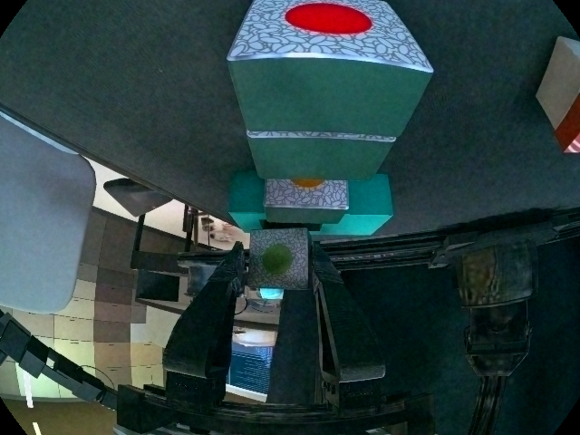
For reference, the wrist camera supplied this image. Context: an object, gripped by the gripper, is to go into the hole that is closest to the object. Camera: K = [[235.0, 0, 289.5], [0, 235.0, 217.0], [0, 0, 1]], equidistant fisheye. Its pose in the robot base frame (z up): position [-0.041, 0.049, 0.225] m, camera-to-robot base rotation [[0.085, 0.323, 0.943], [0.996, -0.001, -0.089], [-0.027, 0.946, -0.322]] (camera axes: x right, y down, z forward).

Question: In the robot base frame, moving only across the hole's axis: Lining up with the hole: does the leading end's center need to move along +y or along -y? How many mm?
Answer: +y, 6 mm

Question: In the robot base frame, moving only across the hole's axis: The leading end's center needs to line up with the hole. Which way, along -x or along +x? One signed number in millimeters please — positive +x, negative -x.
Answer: -3

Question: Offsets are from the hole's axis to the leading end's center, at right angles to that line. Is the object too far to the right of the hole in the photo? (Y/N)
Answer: N

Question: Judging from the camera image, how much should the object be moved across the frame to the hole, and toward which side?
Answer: 6 mm toward the right

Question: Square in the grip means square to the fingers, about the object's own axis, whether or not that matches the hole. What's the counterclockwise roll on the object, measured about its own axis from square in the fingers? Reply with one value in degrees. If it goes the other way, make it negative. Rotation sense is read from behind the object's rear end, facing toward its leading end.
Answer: 13

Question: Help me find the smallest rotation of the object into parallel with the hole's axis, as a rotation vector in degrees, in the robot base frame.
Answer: [0, -1, 0]

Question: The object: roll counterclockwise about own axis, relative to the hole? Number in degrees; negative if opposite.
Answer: 11

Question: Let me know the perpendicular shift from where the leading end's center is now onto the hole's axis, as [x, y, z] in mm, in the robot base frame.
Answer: [-3.4, 6.3, 0.0]

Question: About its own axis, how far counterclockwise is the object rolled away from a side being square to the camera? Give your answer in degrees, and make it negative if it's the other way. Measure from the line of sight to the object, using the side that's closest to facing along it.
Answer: 14

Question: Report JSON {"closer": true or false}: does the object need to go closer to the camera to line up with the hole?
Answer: {"closer": true}

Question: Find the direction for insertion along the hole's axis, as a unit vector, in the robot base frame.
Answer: [0.00, 0.00, -1.00]

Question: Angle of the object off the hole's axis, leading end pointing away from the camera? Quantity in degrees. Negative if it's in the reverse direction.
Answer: -1

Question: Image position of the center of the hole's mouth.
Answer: [291, 225]

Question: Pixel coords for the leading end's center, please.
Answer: [281, 232]

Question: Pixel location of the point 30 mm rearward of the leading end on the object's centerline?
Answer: [280, 278]

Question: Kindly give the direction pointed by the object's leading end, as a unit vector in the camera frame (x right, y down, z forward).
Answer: [0.02, -0.95, 0.31]

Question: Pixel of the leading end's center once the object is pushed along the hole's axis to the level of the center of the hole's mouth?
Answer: [282, 227]
